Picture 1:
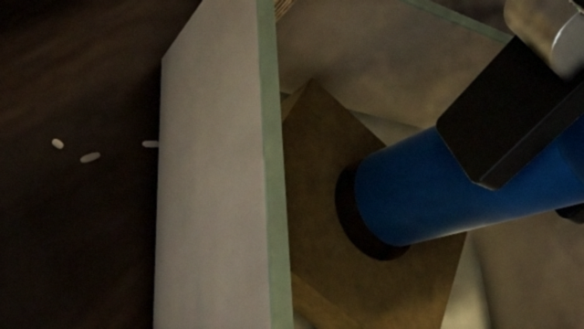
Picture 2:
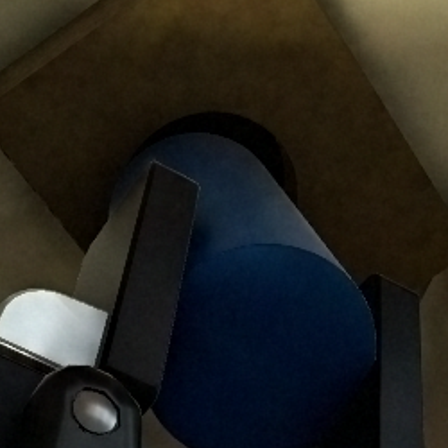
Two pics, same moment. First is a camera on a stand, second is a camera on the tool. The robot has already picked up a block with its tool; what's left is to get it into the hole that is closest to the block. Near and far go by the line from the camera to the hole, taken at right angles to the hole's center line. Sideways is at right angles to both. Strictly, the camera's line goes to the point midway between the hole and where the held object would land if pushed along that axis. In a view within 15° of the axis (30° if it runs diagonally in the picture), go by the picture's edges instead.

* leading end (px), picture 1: x=390, y=198
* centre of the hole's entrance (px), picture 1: x=377, y=208
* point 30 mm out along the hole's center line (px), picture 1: x=452, y=176
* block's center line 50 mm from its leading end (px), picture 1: x=544, y=145
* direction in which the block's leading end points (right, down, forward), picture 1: [-0.58, 0.29, 0.76]
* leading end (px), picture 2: x=194, y=215
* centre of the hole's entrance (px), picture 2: x=209, y=200
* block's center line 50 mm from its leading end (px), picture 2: x=246, y=328
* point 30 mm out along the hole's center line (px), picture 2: x=244, y=267
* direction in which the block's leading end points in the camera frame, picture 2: [-0.14, -0.31, 0.94]
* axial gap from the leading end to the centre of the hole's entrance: 3.7 mm
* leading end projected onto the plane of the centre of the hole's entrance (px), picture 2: x=190, y=208
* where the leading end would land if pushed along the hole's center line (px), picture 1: x=382, y=201
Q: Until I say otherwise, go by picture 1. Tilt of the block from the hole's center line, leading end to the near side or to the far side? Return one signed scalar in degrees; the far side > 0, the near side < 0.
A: -2
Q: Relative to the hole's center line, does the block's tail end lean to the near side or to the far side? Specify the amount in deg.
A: far side, 2°
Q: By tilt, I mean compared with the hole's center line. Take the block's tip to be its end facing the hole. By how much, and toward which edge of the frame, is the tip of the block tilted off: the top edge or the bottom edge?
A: 3° toward the top edge
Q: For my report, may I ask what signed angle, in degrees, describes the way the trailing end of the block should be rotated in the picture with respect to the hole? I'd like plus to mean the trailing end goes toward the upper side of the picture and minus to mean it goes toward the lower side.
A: +3°
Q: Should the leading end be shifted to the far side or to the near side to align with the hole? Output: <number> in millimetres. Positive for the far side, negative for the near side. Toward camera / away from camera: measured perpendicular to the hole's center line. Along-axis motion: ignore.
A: -3.3
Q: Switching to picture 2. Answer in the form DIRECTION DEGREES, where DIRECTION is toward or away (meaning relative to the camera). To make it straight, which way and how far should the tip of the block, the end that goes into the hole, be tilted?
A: toward 4
